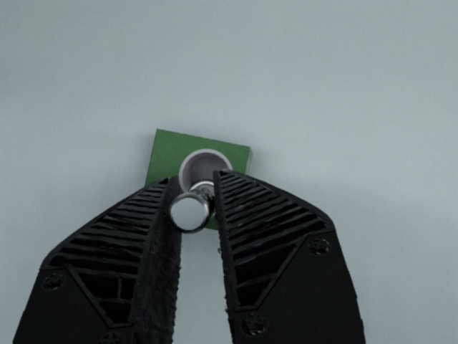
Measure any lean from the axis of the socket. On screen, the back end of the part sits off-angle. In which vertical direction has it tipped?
Down
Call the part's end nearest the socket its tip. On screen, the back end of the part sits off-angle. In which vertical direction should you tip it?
Up
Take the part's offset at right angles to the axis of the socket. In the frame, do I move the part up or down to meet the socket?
up
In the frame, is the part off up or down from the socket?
down
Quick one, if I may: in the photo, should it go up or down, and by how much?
Up, 8.6 mm
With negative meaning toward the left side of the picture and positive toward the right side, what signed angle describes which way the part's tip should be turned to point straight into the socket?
+3°
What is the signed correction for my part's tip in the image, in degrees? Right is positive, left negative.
3°
